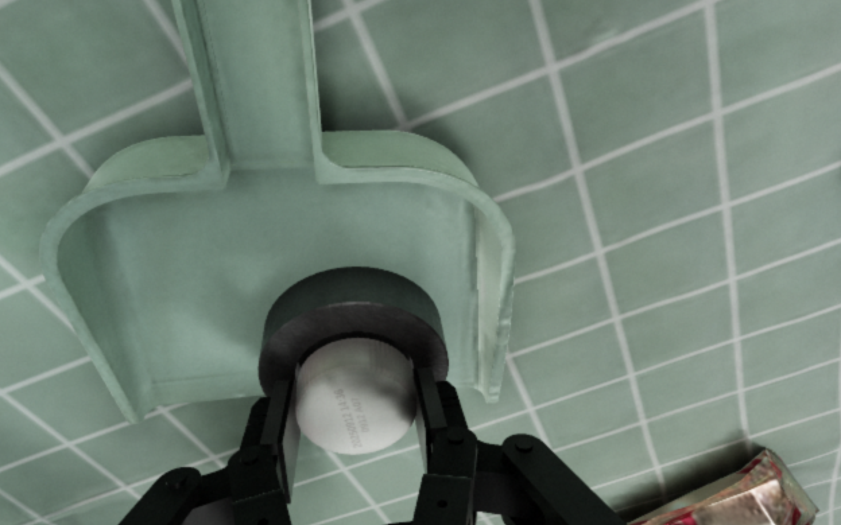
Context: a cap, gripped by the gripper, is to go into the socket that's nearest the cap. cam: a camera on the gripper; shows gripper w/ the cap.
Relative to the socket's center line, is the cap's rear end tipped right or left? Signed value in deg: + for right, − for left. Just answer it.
-0.4
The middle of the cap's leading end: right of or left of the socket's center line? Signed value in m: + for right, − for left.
0.0003
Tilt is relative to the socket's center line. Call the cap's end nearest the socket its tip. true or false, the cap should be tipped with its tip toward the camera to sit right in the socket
true
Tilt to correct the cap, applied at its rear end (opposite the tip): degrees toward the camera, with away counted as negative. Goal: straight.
-4.7°
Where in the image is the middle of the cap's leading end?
[356, 381]
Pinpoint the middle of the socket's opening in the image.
[355, 374]
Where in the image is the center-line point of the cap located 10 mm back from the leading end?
[356, 402]
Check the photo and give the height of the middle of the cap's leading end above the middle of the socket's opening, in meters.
0.0037
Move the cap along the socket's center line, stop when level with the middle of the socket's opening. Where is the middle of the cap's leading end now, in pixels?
[356, 374]
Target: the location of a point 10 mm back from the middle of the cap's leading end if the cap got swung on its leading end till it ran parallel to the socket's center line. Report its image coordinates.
[356, 404]
